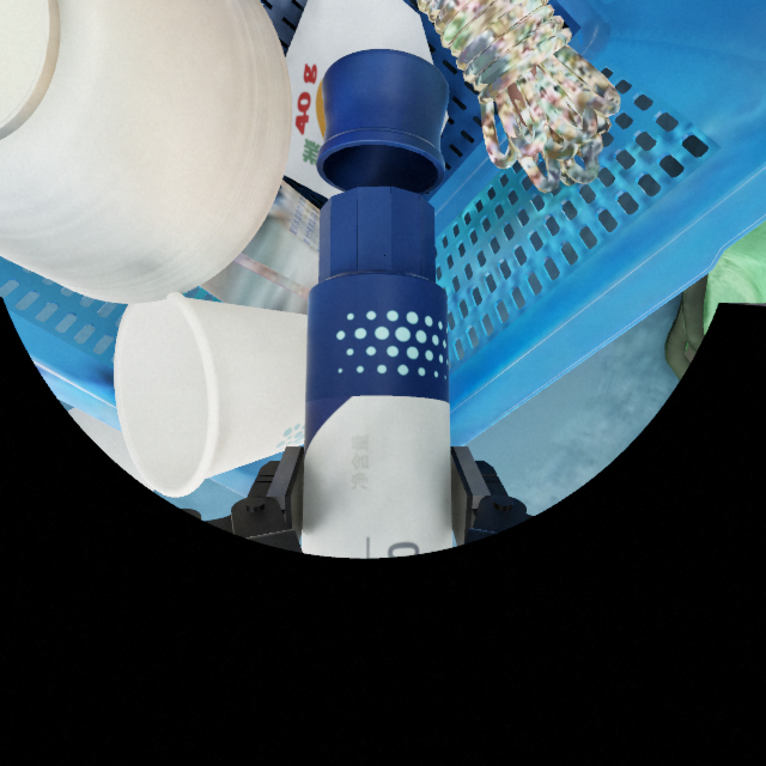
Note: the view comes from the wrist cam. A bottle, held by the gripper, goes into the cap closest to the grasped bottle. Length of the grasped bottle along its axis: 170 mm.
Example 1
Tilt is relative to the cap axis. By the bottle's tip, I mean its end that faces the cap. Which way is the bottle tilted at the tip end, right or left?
Left
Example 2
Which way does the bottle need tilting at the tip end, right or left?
Right
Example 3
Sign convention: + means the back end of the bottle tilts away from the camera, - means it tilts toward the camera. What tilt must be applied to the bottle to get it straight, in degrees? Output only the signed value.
+6.8
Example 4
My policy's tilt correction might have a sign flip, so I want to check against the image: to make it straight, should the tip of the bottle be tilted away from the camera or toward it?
The tip should be tilted toward the camera.
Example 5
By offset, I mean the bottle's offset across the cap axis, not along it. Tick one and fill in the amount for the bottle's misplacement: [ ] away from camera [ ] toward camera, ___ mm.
Toward camera, 4.5 mm
